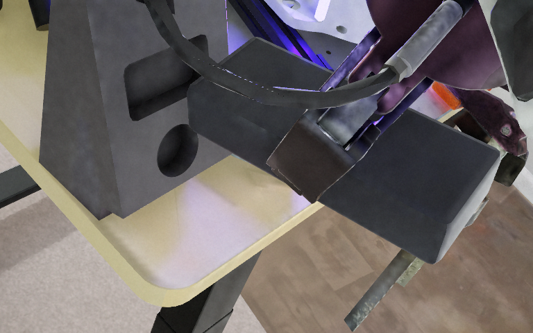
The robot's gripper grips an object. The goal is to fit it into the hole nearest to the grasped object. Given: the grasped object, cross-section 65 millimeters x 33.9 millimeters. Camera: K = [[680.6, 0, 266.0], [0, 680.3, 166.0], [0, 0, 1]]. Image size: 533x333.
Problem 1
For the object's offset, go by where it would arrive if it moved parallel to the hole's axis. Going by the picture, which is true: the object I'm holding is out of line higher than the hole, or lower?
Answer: higher
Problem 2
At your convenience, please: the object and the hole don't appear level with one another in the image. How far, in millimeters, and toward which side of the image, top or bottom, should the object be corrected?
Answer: Toward the bottom, 8.3 mm
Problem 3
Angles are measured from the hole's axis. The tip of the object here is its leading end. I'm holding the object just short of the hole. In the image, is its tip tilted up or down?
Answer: Up
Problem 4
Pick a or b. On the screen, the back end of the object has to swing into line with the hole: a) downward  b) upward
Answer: b
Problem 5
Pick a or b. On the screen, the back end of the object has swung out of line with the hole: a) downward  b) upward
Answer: a
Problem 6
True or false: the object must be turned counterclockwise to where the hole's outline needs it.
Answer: False
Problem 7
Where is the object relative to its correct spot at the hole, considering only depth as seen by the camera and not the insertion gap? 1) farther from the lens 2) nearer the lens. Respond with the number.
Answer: 1
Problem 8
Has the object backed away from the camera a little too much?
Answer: Yes
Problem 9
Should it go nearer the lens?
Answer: Yes
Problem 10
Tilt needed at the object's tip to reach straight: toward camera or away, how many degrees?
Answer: Away, 10.1°
